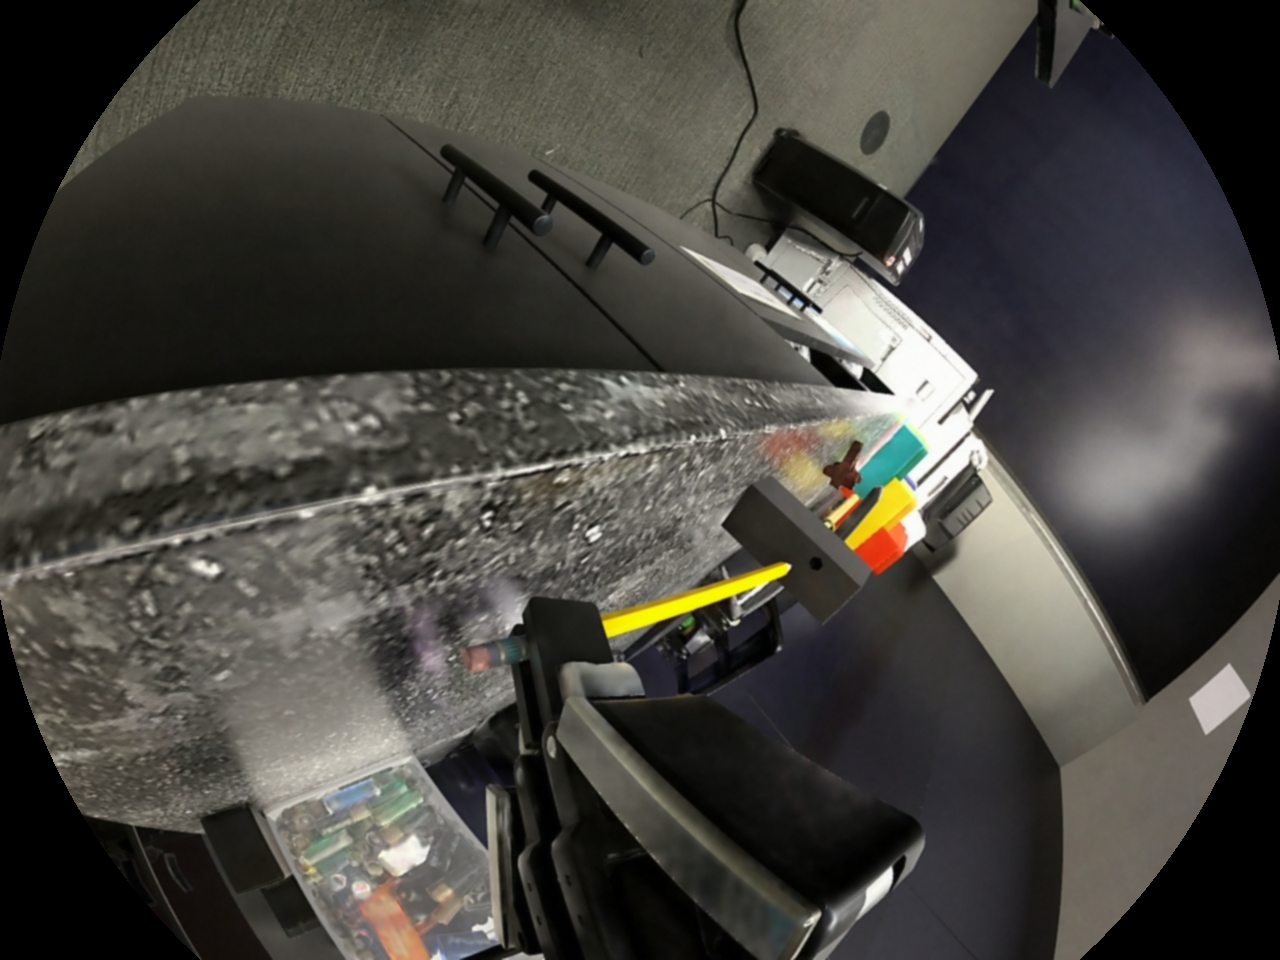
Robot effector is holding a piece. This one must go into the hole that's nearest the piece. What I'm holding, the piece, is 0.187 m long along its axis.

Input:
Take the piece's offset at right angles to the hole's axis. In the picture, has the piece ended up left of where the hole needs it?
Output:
Yes
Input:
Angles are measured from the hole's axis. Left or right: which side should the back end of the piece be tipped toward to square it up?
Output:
Right
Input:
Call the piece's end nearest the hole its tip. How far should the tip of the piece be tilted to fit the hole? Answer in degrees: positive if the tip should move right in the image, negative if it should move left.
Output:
-4°
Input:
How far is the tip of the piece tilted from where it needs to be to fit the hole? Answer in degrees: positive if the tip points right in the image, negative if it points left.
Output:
+4°
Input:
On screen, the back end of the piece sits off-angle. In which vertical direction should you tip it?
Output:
Down
